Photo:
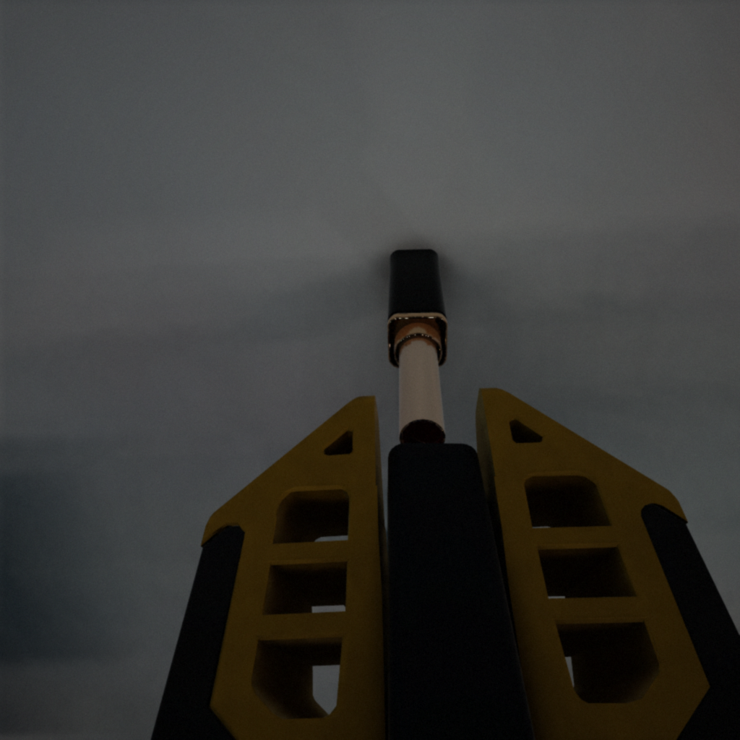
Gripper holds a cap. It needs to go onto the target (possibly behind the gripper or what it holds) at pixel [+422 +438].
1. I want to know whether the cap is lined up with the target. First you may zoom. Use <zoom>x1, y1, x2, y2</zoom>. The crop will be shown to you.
<zoom>280, 360, 620, 700</zoom>
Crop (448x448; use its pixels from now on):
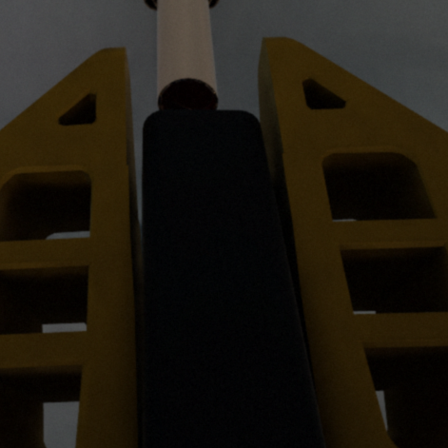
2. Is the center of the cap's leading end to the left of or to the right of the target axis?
right
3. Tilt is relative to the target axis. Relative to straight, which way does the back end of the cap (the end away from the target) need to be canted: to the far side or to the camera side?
Far side
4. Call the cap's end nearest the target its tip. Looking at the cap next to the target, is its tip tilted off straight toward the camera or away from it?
Its tip is tilted off away from the camera.
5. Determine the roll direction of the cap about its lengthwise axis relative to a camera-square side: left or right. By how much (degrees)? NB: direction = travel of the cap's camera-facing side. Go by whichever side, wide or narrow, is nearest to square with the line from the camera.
7° right
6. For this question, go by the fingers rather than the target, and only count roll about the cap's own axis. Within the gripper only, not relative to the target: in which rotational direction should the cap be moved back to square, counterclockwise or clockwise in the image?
Counterclockwise
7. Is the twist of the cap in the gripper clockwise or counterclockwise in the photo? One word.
clockwise
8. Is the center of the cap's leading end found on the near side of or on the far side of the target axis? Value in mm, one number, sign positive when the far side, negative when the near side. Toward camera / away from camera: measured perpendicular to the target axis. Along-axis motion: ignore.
-6.2
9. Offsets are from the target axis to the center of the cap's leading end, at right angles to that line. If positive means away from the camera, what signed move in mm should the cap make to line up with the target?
+6.2 mm
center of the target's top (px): [187, 102]
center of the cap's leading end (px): [200, 157]
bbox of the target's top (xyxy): [156, 77, 218, 127]
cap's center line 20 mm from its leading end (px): [211, 274]
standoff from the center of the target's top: 19.4 mm
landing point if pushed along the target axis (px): [194, 69]
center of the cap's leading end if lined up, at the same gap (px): [192, 193]
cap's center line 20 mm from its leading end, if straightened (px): [208, 279]
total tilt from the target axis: 3°
